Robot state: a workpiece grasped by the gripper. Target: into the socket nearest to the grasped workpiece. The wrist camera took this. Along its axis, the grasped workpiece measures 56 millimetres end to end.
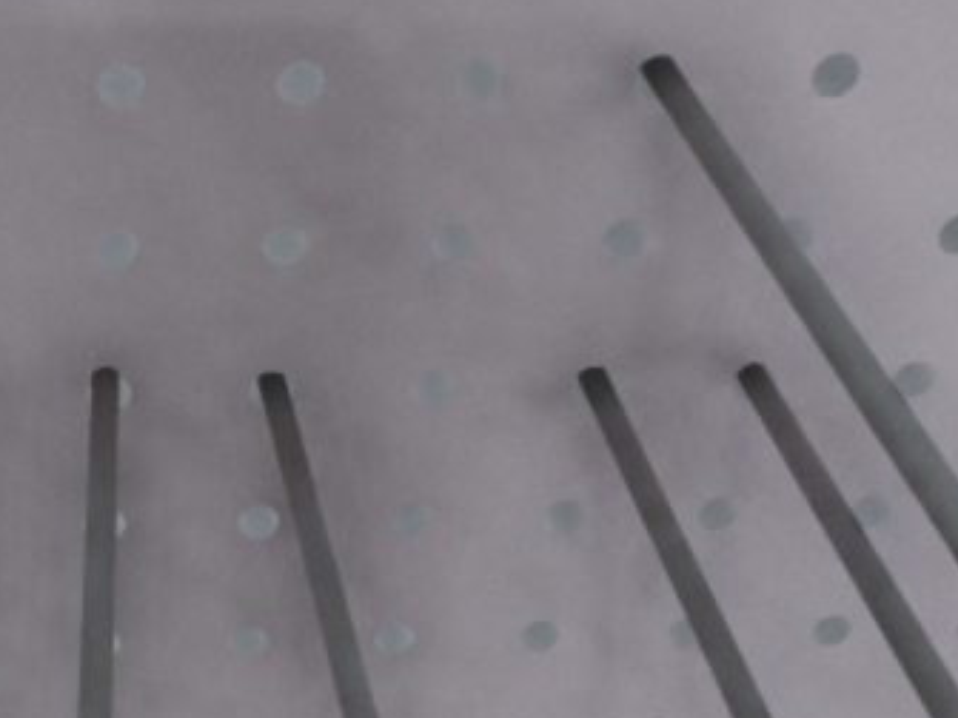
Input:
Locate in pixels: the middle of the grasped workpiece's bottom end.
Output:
[105, 373]
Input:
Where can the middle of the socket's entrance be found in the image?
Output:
[109, 392]
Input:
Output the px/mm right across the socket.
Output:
16.4
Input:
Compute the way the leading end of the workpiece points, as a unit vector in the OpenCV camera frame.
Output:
[0.04, -0.63, 0.77]
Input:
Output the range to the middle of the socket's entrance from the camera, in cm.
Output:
12.1 cm
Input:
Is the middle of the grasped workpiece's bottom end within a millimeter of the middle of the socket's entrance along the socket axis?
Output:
Yes
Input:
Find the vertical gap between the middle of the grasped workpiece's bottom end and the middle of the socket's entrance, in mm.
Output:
0 mm
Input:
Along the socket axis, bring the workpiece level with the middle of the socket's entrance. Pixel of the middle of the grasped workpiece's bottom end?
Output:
[105, 370]
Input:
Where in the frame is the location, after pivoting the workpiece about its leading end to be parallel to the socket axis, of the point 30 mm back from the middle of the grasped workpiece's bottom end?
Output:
[132, 687]
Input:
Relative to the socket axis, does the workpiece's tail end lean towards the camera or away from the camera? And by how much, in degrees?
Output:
Away, 1°
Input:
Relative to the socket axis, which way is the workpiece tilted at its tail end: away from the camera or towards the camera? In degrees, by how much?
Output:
Away, 1°
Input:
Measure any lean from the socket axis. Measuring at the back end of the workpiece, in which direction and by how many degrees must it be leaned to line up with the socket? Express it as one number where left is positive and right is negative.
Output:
-3°
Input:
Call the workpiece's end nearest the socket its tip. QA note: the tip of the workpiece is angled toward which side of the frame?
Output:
Right
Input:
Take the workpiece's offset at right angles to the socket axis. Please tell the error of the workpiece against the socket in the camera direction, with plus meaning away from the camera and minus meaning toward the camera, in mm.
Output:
-2 mm
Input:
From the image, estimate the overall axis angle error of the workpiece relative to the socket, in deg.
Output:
4°
